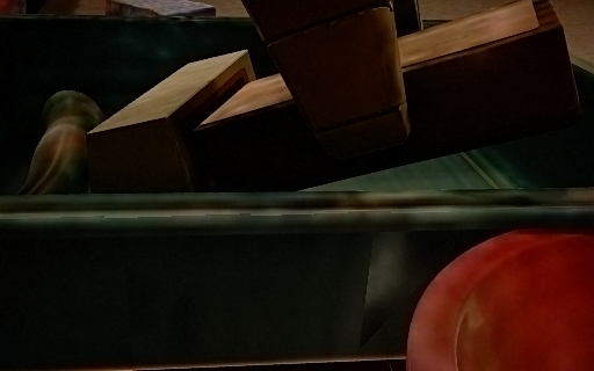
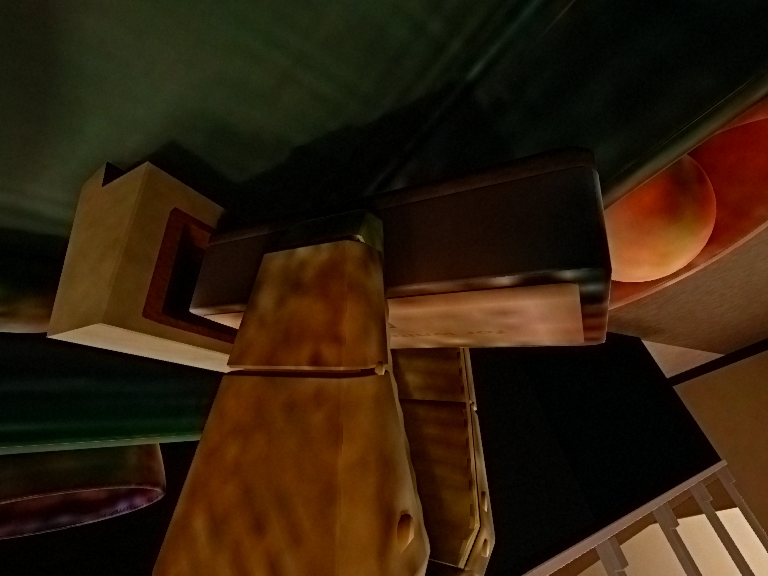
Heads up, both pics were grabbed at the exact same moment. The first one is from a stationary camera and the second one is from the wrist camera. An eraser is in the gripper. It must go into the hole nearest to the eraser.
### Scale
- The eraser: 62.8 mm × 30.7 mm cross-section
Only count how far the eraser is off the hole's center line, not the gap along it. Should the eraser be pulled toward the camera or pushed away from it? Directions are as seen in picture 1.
pushed
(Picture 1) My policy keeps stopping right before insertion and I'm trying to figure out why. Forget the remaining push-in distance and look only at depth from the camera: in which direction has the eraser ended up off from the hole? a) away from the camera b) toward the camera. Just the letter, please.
b
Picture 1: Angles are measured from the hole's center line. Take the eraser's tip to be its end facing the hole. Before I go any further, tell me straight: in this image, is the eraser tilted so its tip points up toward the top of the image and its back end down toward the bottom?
No
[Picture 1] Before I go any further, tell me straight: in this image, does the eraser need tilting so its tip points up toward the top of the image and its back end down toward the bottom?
Yes
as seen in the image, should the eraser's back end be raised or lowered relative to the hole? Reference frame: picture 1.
it should be lowered.
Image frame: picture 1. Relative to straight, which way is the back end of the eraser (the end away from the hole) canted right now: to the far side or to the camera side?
Camera side
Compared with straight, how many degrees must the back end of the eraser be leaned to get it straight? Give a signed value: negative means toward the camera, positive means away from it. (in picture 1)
+3.4°
